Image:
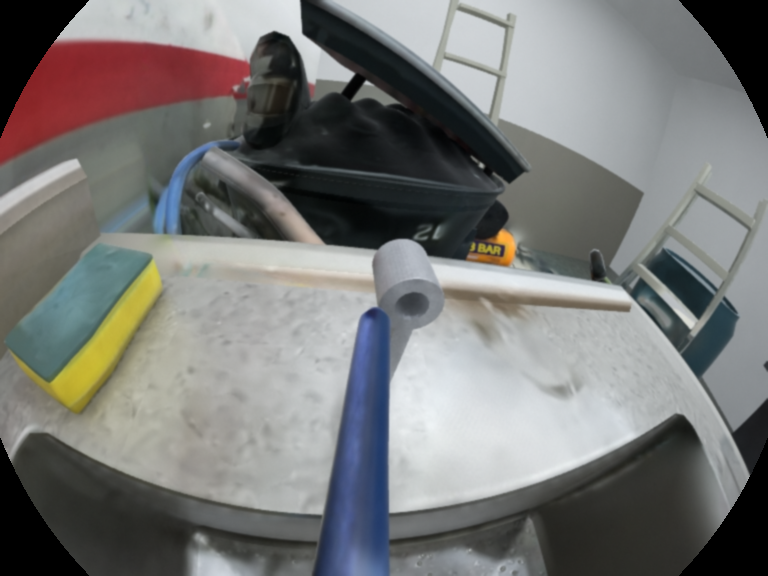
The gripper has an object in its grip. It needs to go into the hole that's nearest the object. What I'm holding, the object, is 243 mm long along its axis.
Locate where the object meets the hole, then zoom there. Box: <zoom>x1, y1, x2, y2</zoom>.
<zoom>270, 230, 470, 430</zoom>
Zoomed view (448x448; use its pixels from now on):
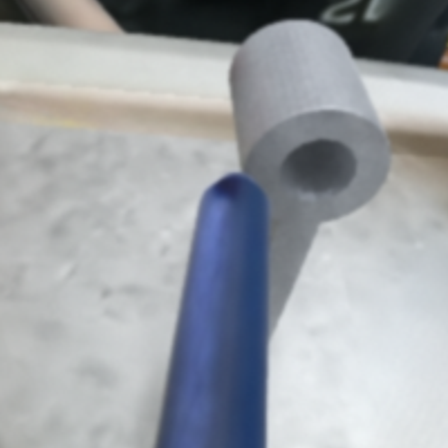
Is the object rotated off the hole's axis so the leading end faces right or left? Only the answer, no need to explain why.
Right
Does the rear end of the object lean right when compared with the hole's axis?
No
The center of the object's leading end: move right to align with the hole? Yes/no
Yes
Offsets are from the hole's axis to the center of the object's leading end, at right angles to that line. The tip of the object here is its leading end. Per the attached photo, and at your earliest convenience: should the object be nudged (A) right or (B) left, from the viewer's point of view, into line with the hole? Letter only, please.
A
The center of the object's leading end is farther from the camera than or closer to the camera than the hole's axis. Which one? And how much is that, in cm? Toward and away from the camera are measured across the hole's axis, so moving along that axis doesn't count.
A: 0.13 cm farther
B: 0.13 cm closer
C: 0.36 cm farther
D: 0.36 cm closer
D
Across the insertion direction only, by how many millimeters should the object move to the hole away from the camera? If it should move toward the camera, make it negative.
+3.6 mm
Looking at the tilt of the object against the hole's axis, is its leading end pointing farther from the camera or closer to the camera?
Farther
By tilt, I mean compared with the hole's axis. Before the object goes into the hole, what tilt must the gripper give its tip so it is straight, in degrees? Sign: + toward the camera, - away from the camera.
+4°
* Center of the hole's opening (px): (318, 171)
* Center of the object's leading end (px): (237, 185)
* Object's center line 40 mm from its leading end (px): (214, 434)
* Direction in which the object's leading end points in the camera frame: [0.04, -0.56, 0.83]
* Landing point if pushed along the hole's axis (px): (235, 170)
